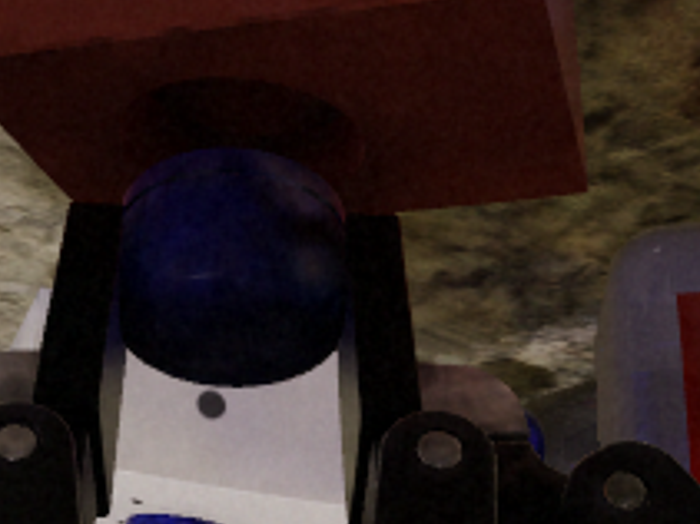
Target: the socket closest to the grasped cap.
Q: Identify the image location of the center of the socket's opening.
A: (240, 145)

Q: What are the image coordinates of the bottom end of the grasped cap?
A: (232, 221)

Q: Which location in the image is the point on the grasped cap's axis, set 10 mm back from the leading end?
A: (230, 281)

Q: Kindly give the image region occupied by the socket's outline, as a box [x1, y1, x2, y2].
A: [119, 77, 363, 202]

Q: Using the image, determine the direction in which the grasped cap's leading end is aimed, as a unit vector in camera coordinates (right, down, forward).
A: [-0.06, -0.65, 0.76]

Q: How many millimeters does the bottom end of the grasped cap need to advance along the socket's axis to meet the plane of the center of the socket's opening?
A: 10.1 mm

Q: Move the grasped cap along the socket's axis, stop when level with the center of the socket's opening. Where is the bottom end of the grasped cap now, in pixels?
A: (239, 157)

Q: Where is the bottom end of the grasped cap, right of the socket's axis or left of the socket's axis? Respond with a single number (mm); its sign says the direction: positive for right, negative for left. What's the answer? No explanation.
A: 0.0

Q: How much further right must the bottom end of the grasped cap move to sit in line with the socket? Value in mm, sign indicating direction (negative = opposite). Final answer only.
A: 0.0

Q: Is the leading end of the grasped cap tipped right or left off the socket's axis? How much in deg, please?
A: 3° left

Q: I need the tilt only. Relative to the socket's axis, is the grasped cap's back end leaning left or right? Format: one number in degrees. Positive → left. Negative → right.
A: -3

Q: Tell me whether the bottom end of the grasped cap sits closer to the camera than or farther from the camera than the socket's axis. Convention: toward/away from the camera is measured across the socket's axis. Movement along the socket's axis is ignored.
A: farther

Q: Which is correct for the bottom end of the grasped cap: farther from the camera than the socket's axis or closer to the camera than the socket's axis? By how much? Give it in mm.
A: 3.6 mm farther

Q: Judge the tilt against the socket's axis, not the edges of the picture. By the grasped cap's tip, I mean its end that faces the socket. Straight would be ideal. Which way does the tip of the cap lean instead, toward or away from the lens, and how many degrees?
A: Away from the lens, 12°

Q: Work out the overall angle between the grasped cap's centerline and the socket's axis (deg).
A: 12
